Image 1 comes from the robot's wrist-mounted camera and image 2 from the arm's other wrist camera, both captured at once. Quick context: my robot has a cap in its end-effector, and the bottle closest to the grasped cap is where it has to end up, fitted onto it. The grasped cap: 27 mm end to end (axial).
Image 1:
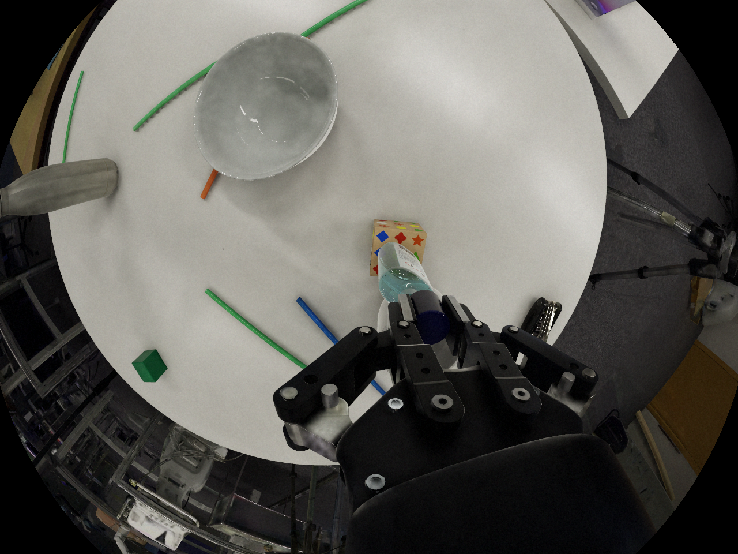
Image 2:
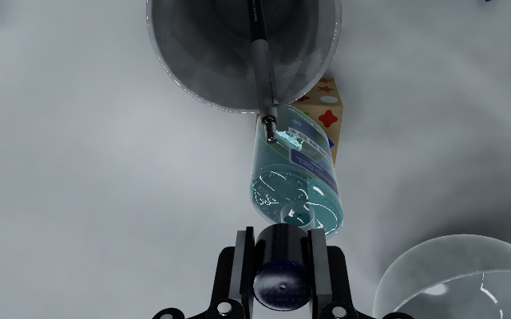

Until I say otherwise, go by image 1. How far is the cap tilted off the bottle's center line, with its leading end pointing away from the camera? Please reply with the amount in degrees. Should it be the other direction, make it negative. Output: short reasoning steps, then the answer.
If it were straight, the cap would be seen about 29° from end-on
It's seen about 33° from end-on
Its back end leans 33 - 29 = 4° farther from the camera, so its leading end points closer to the camera
=> -4
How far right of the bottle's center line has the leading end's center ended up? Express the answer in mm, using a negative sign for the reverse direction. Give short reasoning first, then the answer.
Leading end at (422, 305), bottle at (409, 298)
Gap along the axis ≈ 19.1 mm
Pushed straight on, it lands at (418, 293)
Its miss has a component of 10.0 px right
Scale that way ≈ 1.38 px/mm
Offset = 10.0 / 1.38 = 7.2 mm
=> 7.2
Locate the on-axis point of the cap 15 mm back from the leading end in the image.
(426, 318)
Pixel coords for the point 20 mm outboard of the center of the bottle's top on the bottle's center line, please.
(413, 310)
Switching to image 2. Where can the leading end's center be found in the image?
(283, 246)
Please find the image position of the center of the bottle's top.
(297, 213)
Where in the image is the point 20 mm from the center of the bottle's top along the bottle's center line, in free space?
(298, 241)
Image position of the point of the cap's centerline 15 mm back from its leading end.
(283, 268)
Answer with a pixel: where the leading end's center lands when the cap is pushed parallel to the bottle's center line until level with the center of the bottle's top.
(283, 219)
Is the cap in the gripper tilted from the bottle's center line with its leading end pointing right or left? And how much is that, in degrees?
0 deg
